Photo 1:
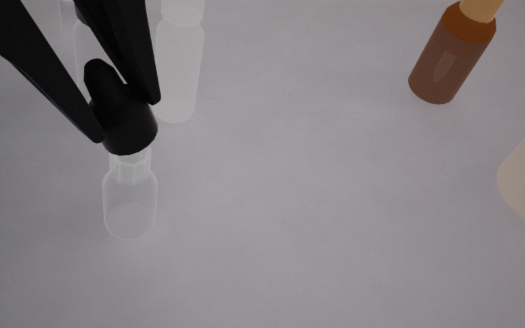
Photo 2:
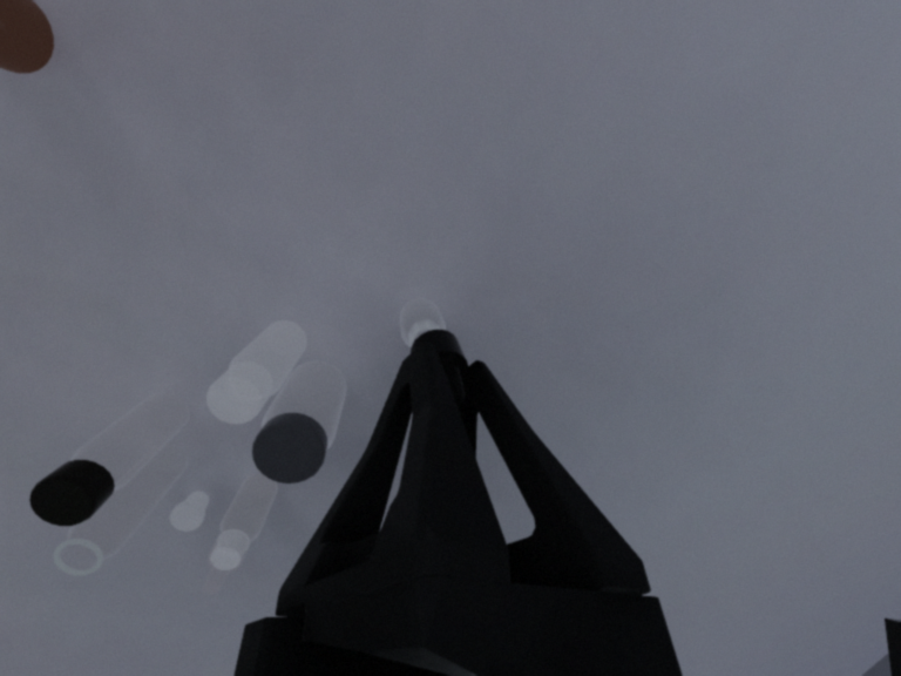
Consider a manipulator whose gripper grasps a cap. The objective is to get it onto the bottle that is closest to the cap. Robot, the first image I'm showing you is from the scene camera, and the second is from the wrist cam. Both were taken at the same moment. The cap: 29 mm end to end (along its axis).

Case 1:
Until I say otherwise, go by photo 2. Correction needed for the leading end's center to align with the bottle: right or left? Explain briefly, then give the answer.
Leading end at [434, 349], bottle at [426, 342]
Gap along the axis ≈ 11.4 mm
Pushed straight on, it lands at [432, 340]
Its miss has a component of 5.7 px right
Scale that way ≈ 2.53 px/mm
Offset = 5.7 / 2.53 = 2.3 mm
Answer: left
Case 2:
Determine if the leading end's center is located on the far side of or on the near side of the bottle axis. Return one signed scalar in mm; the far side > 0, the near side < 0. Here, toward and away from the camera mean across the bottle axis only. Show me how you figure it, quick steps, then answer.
Photo 2: leading end at [434, 349], bottle at [426, 342]
Photo 1: leading end at [130, 133], bottle at [130, 150]
Let g be the gap along the axis, d the offset away from photo 2's camera, and s the offset to the right in photo 2
s ≈ 2.3 mm
In photo 2 it looks 3.2 mm out along the axis: 0.3 g + 0.95 d - 0.02 s = 3.2
In photo 1 it looks 5.5 mm out along the axis: 0.64 g + 0.14 d - 0.76 s = 5.5
Solving: g = 11.4 mm, d = -0.2 mm
Answer: -0.2
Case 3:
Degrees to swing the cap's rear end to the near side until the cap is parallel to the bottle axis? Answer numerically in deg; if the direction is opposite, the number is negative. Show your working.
If it were straight, the cap would be seen about 19° from end-on
It's seen about 39° from end-on
Its rear end leans 39 - 19 = 20° to the far side, so its leading end points to the near side
Answer: 20
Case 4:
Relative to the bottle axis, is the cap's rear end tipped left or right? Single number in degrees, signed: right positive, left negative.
1
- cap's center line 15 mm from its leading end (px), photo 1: [113, 100]
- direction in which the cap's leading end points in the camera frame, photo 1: [0.15, 0.62, 0.77]
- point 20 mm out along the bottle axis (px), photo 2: [431, 359]
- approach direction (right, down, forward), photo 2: [-0.13, -0.28, 0.95]
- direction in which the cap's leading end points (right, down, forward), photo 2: [-0.23, -0.57, 0.79]
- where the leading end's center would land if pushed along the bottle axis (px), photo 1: [130, 156]
